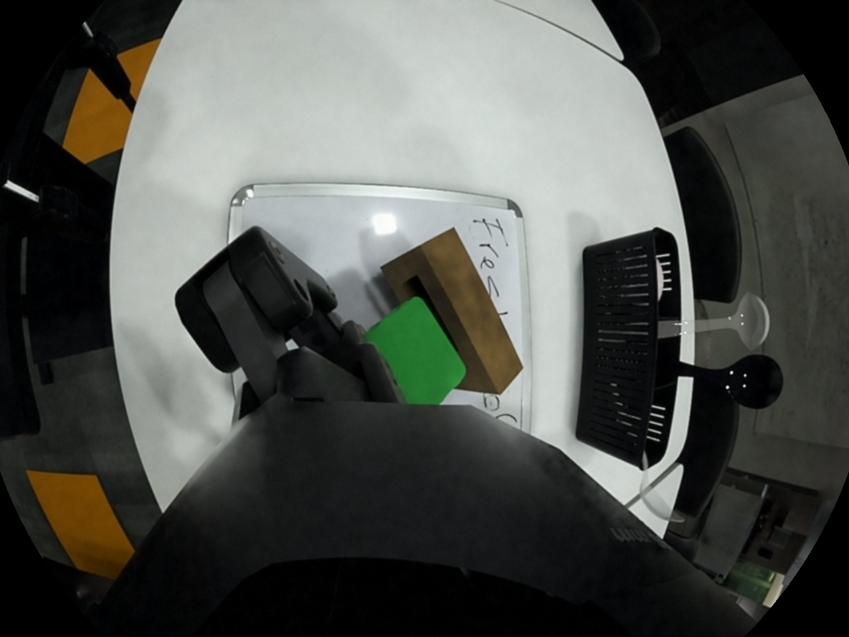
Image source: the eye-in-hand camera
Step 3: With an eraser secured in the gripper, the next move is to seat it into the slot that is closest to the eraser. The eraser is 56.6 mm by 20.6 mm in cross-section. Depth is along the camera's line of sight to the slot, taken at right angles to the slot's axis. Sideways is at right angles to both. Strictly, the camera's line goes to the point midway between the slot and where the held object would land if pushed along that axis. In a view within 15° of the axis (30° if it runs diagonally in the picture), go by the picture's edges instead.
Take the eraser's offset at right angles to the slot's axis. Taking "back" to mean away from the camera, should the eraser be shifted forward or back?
back

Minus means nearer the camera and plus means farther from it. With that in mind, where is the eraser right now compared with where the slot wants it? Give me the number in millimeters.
-16.3 mm

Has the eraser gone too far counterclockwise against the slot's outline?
Yes

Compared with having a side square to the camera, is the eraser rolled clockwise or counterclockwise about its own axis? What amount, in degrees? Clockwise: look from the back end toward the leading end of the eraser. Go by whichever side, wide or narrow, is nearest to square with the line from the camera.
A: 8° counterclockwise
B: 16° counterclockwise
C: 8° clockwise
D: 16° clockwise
D

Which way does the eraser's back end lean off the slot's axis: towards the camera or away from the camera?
towards

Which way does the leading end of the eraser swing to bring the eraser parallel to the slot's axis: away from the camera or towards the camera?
towards

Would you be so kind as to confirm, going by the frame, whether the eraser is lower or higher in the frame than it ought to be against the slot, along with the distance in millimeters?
Lower, 12.2 mm

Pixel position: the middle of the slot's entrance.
(429, 315)

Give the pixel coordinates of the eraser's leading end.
(435, 336)

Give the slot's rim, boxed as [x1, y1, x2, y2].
[400, 275, 459, 351]

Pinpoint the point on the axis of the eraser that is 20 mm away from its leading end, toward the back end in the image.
(413, 355)

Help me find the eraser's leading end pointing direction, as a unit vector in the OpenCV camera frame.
[0.63, -0.52, 0.57]

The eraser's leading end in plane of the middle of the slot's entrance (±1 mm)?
no

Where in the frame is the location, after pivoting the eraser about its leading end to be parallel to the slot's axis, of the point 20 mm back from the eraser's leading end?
(411, 355)

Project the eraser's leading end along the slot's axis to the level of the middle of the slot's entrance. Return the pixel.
(452, 322)
